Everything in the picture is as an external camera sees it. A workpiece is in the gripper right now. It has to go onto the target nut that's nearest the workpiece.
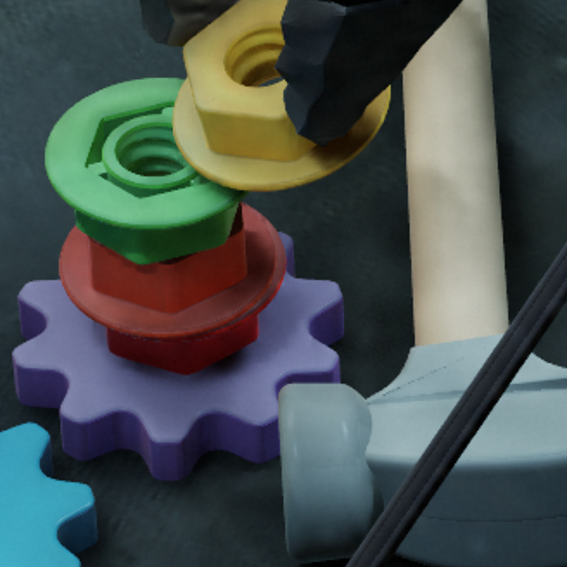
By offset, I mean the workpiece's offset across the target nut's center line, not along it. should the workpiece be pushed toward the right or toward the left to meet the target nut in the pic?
toward the left
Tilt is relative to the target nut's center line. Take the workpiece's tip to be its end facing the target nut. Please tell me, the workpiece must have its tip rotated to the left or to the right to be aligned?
To the left.
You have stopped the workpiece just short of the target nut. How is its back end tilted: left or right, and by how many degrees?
Left, 11°
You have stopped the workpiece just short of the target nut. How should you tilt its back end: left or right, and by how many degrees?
Right, 11°
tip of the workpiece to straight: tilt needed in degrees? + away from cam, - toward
-6°
